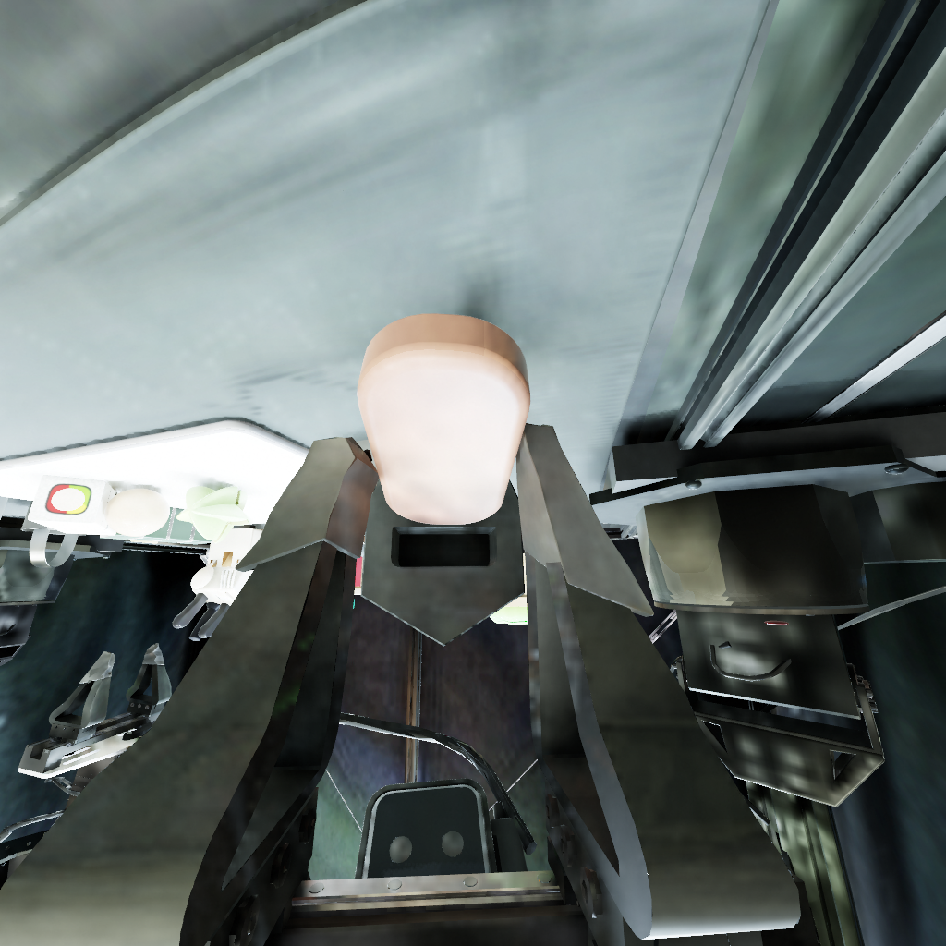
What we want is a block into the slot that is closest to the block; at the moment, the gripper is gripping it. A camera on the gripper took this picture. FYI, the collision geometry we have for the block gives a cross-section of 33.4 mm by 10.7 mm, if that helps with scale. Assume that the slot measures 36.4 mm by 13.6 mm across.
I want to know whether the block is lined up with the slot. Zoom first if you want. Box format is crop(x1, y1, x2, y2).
crop(250, 260, 660, 670)
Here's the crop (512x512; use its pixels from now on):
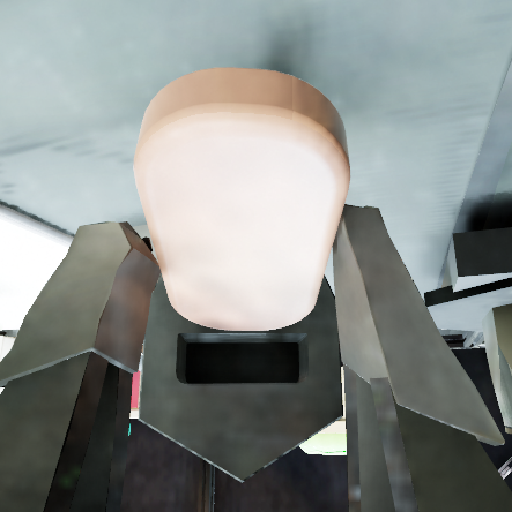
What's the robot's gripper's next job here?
Swing the block's back end 16 degrees down in the image, pivoting on its leading end. Move the block 9.9 mm down in the image. Then guide it straight in.
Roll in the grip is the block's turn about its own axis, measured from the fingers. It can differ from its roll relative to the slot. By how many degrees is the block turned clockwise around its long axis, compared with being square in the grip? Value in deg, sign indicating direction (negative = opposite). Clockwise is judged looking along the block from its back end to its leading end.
1
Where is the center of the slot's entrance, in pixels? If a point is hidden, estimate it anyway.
[243, 357]
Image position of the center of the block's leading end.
[243, 314]
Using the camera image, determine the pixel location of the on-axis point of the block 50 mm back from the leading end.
[244, 179]
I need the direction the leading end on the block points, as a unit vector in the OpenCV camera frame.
[-0.07, 0.54, 0.84]
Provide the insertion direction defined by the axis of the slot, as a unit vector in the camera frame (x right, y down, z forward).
[-0.08, 0.28, 0.96]
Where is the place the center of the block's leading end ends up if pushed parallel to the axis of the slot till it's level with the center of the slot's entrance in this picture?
[243, 322]
